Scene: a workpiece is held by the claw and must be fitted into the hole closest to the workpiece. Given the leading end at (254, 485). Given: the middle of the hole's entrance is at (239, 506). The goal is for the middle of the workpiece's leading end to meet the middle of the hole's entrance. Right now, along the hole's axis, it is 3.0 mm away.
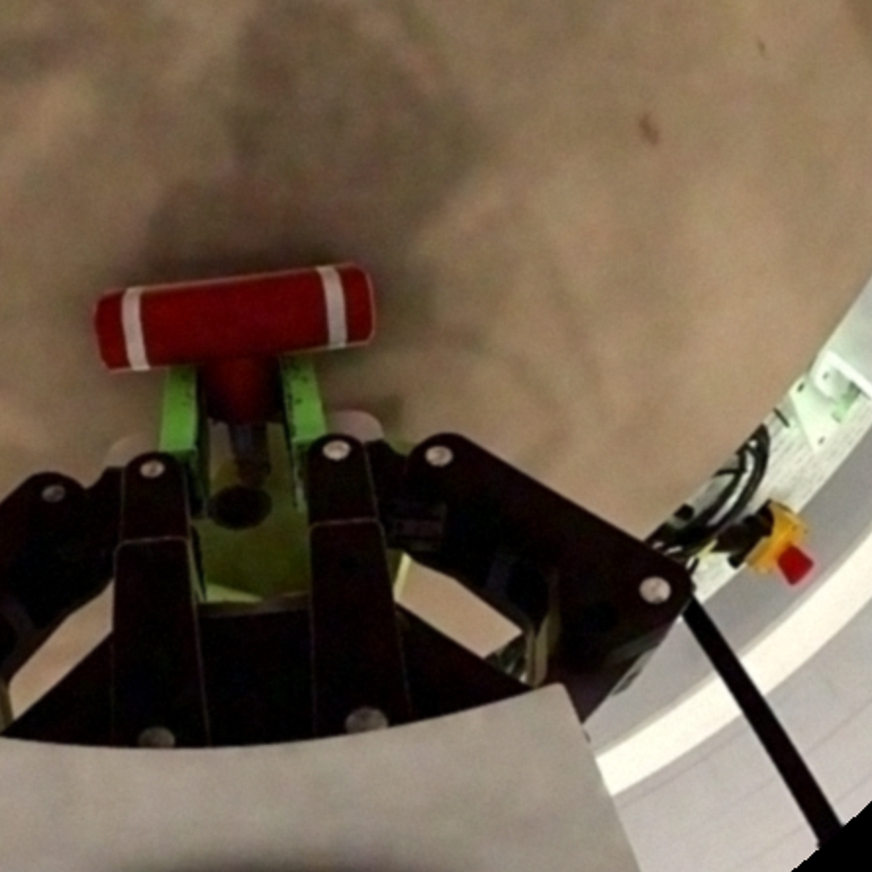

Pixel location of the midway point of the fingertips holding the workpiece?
(242, 382)
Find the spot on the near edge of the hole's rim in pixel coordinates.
(242, 525)
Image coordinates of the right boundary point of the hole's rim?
(265, 502)
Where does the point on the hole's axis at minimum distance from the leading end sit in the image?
(238, 498)
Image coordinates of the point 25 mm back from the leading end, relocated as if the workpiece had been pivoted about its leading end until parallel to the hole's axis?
(244, 414)
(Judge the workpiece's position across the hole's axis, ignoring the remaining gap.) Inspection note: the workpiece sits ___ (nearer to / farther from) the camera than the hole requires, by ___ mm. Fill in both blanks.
Farther from, 4.3 mm
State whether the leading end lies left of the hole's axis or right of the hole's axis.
right
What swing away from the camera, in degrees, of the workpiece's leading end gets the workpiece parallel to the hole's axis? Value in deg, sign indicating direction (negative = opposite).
14
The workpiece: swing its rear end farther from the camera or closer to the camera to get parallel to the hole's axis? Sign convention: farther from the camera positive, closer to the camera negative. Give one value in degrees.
-14
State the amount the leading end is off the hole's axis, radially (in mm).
6.3
